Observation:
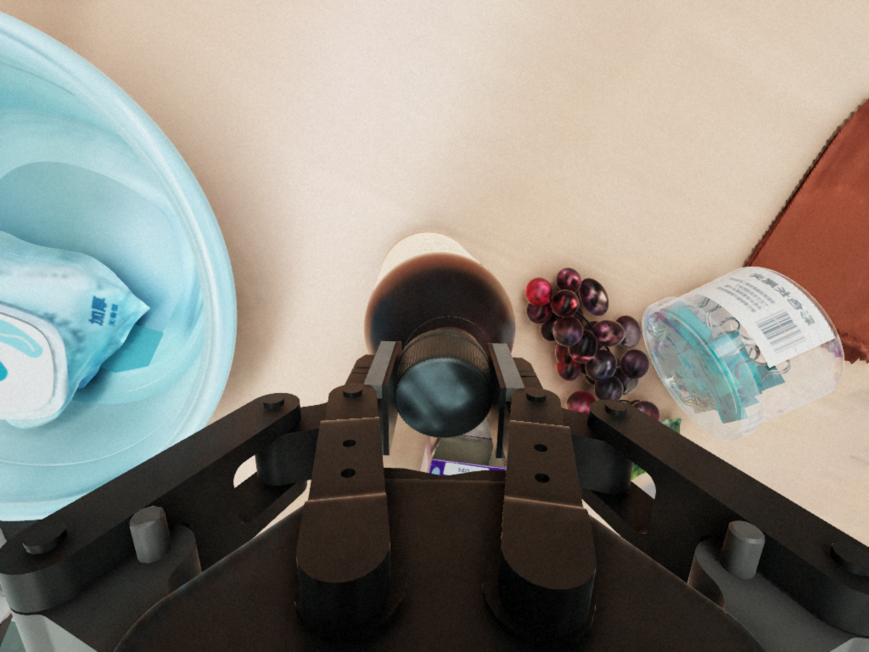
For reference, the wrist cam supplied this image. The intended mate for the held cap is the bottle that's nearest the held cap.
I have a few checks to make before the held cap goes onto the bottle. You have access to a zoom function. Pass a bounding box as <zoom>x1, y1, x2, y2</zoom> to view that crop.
<zoom>360, 270, 530, 440</zoom>
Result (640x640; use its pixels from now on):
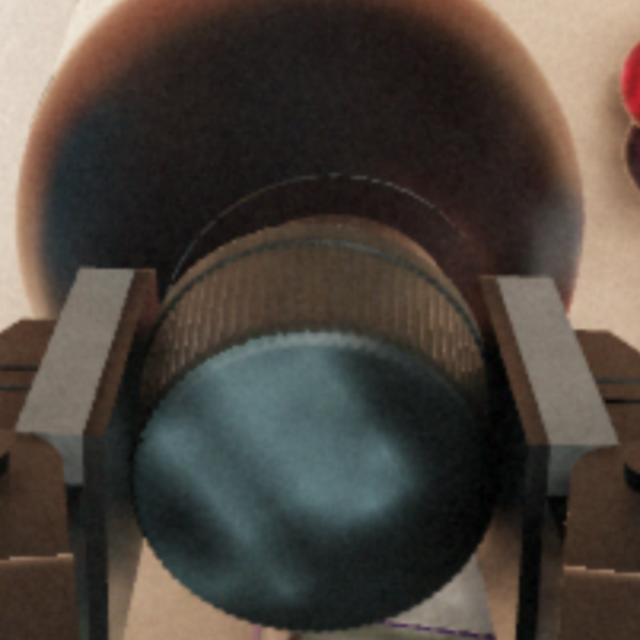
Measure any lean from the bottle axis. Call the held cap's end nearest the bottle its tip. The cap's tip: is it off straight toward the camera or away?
Toward, by 8°.
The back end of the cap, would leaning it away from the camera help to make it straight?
No
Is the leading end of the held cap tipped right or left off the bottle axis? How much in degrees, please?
Right, 7°
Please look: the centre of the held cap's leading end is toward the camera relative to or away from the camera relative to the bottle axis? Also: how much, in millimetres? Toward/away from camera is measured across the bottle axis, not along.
Toward, 0.5 mm
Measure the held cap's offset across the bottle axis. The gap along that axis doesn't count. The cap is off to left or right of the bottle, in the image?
Left
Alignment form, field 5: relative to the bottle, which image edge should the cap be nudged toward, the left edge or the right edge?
Right edge
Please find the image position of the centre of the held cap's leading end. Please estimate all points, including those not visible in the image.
[314, 378]
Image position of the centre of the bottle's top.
[330, 341]
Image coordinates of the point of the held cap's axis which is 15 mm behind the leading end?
[313, 474]
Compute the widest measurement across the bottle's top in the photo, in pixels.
338 px
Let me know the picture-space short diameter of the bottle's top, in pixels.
315 px
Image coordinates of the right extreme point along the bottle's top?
[496, 302]
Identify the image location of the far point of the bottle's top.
[364, 492]
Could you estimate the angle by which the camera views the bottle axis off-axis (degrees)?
22°
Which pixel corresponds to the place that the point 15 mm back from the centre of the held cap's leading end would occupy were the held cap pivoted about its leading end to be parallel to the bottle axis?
[329, 448]
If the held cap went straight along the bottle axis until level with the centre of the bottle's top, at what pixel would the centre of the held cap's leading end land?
[306, 341]
